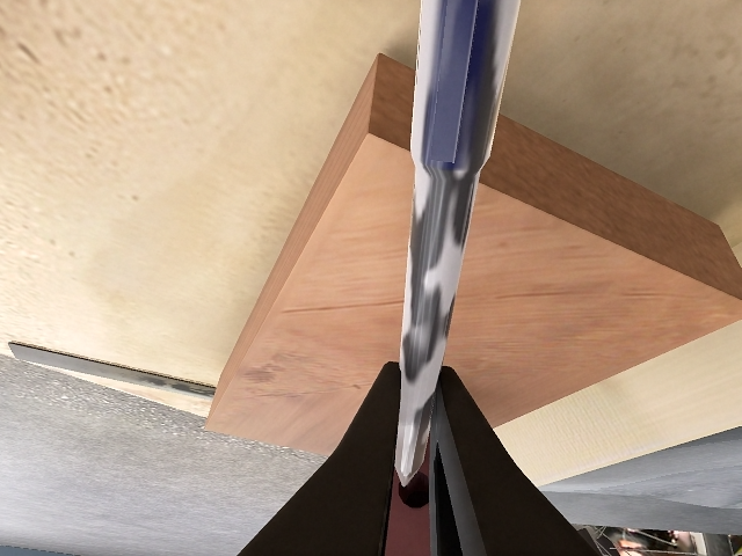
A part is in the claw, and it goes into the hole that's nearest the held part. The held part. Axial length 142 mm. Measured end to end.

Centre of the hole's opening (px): (415, 489)
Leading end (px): (404, 485)
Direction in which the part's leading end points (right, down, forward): [-0.01, 0.75, 0.66]
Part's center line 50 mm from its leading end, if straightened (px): (380, 418)
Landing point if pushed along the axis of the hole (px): (408, 497)
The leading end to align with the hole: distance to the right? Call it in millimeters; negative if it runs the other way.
+2
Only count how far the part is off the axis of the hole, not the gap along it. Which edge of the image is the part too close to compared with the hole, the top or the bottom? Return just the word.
bottom
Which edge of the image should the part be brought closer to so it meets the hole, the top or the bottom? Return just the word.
top
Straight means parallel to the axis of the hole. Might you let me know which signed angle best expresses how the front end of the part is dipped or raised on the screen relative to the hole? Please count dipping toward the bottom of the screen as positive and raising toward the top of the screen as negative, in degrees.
+11°
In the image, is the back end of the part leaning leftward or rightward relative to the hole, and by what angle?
Rightward, 9°
